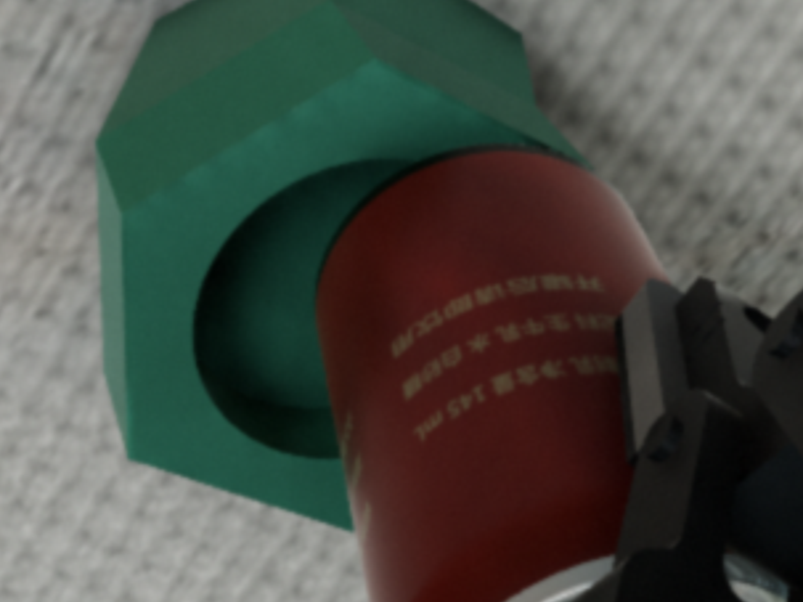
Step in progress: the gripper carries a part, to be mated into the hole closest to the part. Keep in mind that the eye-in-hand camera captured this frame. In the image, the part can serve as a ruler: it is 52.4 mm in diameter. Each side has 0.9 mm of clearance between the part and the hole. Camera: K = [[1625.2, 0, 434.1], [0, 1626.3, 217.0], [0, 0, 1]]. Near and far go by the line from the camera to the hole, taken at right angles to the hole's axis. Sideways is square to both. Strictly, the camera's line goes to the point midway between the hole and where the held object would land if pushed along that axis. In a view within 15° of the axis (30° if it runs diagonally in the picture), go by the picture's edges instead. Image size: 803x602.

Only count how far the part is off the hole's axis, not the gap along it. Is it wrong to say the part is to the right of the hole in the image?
No

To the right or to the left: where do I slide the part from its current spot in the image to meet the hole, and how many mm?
To the left, 18 mm

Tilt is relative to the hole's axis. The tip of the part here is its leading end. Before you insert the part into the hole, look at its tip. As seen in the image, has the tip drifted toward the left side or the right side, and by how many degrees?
The right side, 9 degrees

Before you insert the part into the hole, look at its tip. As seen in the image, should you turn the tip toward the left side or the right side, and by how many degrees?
The left side, 9 degrees
